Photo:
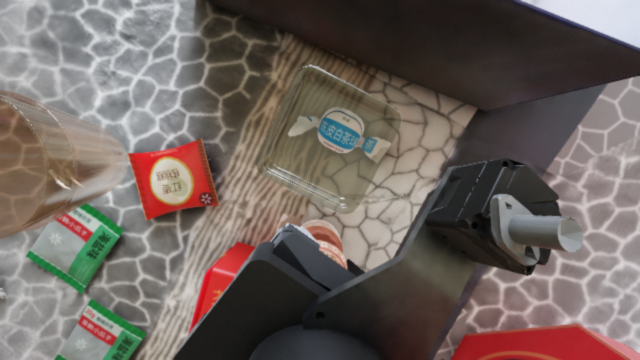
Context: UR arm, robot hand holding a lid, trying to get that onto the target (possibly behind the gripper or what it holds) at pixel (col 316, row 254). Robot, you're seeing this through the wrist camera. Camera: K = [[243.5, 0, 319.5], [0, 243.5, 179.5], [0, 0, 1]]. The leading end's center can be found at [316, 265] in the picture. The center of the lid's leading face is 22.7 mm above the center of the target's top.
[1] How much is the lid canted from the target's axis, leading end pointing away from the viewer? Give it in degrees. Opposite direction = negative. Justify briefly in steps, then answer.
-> If it were straight, the lid would be seen about 26° from end-on
It's seen about 41° from end-on
Its rear end leans 41 - 26 = 15° away from the viewer, so its leading end points toward the viewer
Final answer: -15
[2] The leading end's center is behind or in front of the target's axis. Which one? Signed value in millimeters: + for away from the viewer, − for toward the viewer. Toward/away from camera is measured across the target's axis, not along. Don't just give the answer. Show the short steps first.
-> Leading end at [316, 265], target at [316, 254]
Gap along the axis ≈ 22.7 mm
Pushed straight on, it lands at [317, 252]
Its miss has a component of 1.8 px toward the viewer
Scale that way ≈ 1.14 px/mm
Offset = 1.8 / 1.14 = 1.6 mm
Final answer: -1.6
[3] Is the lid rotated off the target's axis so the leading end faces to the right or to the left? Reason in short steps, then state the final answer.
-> Leading end at [316, 265]
10 mm back along its center line: [314, 275]
If it were straight, that would be at [316, 272]
The difference has a component of 1.4 px to the left
At about 1.42 px/mm, that's 1.4 / 1.42 = 1.0 mm
Its rear end leans asin(1.0 / 10) = 6° that way, so its leading end points to the right
Final answer: Right
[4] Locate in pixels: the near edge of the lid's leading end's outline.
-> [317, 239]
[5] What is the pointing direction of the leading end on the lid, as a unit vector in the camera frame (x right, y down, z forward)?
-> [0.11, -0.36, 0.93]
